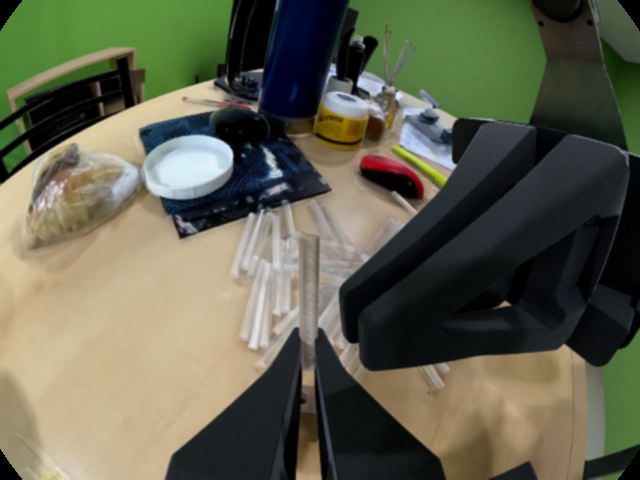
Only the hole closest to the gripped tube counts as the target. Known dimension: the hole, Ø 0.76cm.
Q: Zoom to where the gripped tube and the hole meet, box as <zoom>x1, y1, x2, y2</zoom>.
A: <zoom>210, 310, 360, 460</zoom>
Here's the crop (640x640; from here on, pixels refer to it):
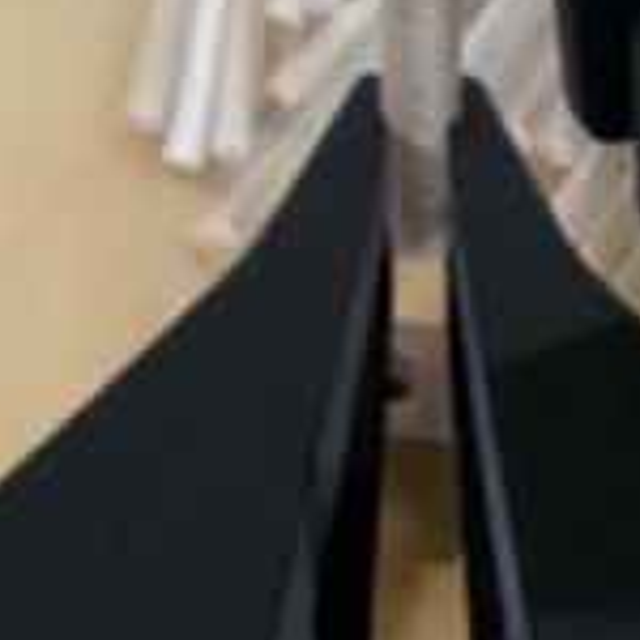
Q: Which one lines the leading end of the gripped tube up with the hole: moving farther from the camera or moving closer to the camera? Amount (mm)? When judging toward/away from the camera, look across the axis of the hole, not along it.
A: Farther, 2 mm
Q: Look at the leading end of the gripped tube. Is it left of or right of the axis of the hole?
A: Right
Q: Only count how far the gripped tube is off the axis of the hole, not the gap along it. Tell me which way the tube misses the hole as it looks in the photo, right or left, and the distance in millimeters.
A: Right, 3 millimeters
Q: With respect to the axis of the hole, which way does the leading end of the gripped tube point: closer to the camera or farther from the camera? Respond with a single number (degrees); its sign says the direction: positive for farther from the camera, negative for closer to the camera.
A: -9
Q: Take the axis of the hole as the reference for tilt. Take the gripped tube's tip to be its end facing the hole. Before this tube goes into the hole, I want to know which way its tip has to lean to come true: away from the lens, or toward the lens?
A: Away from the lens
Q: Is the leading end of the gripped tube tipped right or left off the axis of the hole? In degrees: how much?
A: Right, 3 degrees
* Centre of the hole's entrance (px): [384, 376]
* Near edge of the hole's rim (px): [381, 403]
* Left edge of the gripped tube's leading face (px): [384, 238]
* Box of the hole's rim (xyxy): [350, 349, 417, 403]
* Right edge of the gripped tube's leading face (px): [457, 240]
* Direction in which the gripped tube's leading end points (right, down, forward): [-0.02, 0.97, 0.24]
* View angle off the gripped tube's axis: 48 degrees
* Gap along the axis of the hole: 28 mm
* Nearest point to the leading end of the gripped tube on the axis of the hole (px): [392, 222]
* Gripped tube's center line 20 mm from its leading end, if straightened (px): [433, 89]
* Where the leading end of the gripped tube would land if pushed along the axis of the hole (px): [408, 391]
